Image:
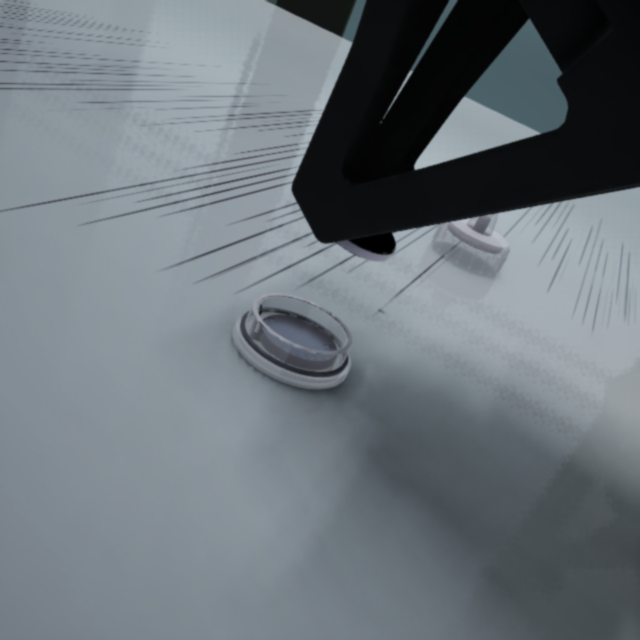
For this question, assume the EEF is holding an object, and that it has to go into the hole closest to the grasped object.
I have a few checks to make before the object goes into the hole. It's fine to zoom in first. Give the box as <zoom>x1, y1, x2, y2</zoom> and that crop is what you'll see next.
<zoom>170, 120, 450, 400</zoom>
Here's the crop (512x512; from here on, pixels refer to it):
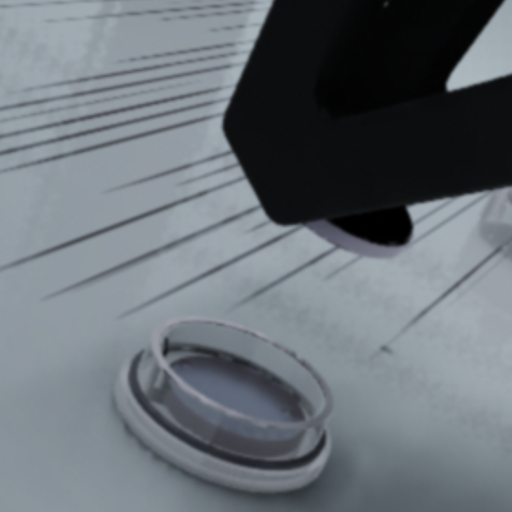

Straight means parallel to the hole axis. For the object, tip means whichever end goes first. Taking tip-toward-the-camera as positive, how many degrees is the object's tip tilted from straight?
-6 degrees

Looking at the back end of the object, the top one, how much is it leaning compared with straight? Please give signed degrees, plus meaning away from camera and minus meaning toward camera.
-6°

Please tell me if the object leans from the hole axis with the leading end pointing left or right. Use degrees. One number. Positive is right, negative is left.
-9

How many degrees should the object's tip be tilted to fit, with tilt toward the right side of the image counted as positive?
9°

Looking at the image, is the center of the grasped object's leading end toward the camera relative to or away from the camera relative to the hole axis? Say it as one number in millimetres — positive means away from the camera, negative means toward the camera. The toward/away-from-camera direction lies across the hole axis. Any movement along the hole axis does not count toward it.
-0.5
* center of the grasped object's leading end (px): [331, 208]
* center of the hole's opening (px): [243, 369]
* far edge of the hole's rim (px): [258, 336]
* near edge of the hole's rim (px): [226, 406]
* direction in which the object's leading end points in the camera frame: [-0.50, 0.70, 0.51]
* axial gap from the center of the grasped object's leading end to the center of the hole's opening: 24.9 mm
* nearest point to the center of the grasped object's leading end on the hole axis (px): [317, 200]
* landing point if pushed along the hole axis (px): [256, 377]
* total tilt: 11°
